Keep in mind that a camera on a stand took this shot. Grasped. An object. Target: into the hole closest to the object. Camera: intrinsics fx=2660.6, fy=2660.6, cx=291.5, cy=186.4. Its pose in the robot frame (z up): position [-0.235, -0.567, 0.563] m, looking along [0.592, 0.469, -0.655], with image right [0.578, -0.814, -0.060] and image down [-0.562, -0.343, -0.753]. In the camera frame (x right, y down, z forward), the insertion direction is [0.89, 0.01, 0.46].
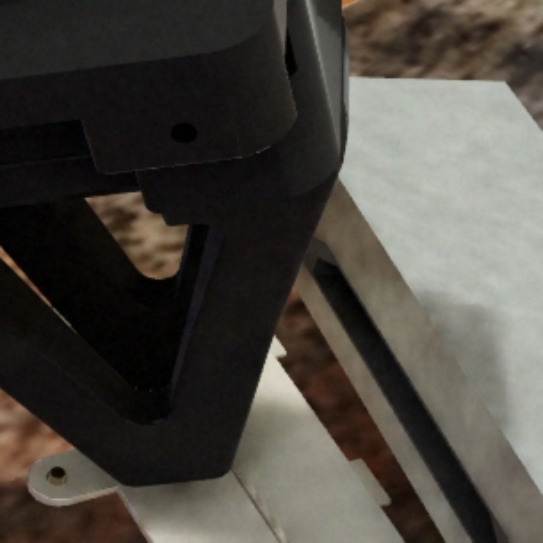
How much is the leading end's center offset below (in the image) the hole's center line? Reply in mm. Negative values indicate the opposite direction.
+0.6

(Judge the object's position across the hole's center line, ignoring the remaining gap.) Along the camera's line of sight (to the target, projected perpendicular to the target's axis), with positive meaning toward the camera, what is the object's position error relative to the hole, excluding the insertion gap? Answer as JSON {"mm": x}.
{"mm": -16.1}

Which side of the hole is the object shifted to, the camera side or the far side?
The far side, 16.1 mm.

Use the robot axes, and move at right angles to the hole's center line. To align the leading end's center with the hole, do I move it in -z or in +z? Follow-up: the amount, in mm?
+z, 10.3 mm

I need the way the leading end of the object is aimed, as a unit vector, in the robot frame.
[0.89, -0.41, -0.22]

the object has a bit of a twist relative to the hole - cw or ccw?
cw

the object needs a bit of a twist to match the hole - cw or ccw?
ccw

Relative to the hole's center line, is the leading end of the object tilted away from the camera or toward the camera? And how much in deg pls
Away, 0.7 degrees

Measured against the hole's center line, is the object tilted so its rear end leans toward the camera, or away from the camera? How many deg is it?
Toward, 0.7 degrees

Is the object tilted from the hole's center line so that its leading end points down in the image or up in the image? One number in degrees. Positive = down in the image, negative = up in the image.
-11.8

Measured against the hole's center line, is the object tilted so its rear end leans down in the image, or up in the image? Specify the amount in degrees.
Down, 11.8 degrees
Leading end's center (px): [323, 406]
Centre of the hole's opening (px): [403, 399]
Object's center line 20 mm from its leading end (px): [193, 442]
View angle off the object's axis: 62.0 degrees
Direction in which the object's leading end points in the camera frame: [0.86, -0.20, 0.48]
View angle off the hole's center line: 60.2 degrees
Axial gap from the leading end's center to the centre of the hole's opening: 3.3 mm
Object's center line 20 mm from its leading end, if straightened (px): [189, 411]
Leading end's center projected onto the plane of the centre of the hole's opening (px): [344, 405]
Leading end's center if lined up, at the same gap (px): [381, 399]
